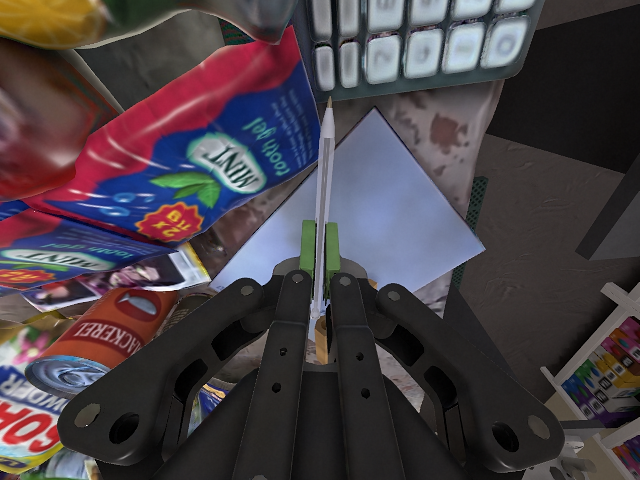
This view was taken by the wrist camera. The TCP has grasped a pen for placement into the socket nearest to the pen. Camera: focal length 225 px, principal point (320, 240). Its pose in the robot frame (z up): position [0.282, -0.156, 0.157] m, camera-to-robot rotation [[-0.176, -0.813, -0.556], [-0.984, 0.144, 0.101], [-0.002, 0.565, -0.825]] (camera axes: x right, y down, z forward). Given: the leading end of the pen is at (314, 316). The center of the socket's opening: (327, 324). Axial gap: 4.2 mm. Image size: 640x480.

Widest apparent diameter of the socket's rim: 13 px
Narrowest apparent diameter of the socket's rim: 11 px
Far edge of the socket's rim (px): (326, 319)
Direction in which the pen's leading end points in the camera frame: [-0.06, 0.83, 0.56]
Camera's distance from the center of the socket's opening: 18.0 cm
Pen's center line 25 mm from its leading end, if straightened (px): (313, 293)
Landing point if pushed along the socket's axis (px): (315, 319)
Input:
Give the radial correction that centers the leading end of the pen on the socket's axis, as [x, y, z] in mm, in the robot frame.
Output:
[-1.3, -9.0, 4.3]
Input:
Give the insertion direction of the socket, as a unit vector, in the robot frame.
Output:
[-0.99, 0.14, 0.00]
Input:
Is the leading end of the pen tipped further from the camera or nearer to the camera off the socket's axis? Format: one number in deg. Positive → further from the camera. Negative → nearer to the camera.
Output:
0
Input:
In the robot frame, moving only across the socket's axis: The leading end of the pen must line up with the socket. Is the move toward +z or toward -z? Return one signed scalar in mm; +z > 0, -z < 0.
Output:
4.3
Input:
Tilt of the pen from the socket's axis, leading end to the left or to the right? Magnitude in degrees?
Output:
5° left
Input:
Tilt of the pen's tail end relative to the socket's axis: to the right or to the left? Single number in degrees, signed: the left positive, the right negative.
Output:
-5
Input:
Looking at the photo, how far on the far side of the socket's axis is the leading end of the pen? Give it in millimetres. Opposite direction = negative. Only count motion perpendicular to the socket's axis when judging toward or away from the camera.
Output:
4.7
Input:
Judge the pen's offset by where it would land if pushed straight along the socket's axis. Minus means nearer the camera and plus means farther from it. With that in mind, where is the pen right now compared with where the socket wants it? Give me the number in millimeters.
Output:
+4.7 mm
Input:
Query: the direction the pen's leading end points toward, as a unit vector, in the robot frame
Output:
[-0.97, 0.23, 0.00]
